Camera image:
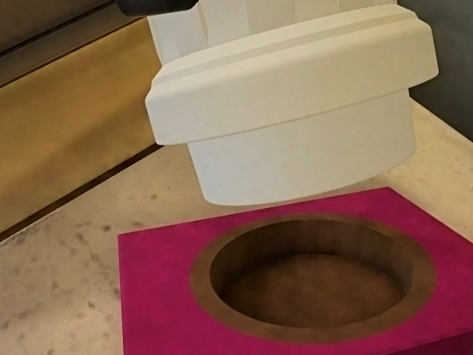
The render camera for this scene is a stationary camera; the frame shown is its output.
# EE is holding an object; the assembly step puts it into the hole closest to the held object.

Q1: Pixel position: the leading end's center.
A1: (307, 169)
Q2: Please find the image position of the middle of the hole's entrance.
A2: (310, 263)
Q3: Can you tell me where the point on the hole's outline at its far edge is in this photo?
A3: (309, 219)
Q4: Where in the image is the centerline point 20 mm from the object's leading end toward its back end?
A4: (290, 95)
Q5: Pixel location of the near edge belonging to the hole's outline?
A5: (311, 328)
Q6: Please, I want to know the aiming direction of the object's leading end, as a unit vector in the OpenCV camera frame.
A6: [0.24, 0.93, 0.29]
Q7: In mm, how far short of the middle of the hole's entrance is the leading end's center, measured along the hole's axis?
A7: 30 mm
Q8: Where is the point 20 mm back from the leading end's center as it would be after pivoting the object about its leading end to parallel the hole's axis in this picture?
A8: (305, 94)
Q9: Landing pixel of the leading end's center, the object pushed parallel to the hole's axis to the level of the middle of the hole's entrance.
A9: (309, 263)
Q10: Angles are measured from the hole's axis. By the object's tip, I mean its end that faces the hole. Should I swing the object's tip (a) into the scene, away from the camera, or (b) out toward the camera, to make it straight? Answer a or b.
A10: a
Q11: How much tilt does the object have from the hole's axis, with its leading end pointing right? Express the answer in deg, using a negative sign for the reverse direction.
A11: 11
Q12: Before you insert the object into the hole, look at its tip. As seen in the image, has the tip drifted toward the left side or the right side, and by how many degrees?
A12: The right side, 11 degrees
